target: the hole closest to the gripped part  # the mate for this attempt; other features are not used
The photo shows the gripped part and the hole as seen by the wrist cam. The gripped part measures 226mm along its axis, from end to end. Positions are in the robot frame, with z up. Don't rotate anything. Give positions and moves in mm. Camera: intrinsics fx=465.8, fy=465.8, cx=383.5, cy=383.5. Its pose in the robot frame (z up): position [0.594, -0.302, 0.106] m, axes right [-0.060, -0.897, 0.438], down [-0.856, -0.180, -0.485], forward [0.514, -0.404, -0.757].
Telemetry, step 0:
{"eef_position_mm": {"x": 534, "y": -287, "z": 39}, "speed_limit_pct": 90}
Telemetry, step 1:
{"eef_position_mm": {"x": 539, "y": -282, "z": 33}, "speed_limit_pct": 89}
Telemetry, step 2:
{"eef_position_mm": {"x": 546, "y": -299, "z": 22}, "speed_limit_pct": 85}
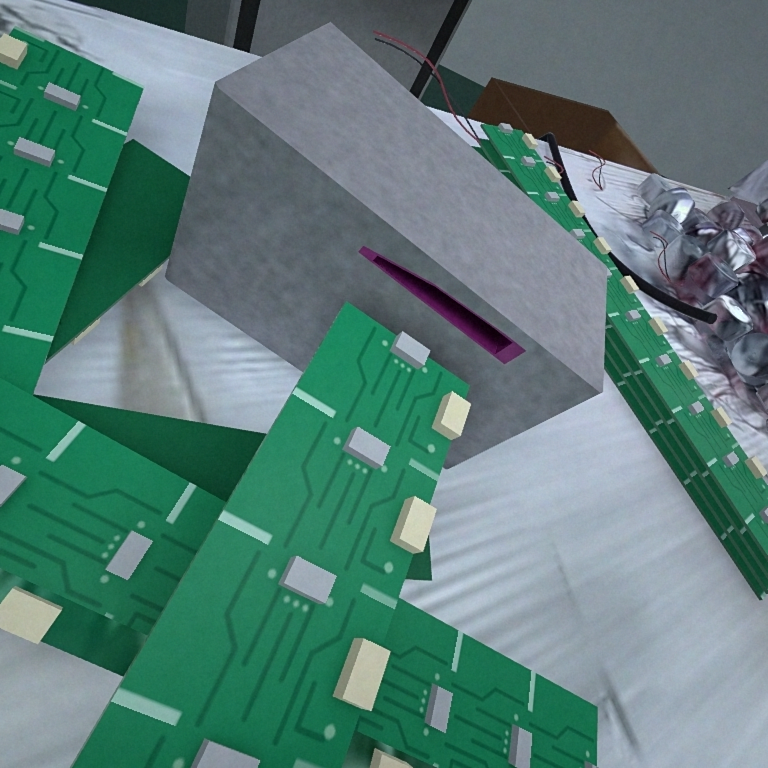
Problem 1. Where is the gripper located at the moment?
{"x": 546, "y": -299, "z": 22}
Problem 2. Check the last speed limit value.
85%
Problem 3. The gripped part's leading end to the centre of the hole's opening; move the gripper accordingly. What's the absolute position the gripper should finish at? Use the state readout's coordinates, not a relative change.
{"x": 553, "y": -303, "z": 29}
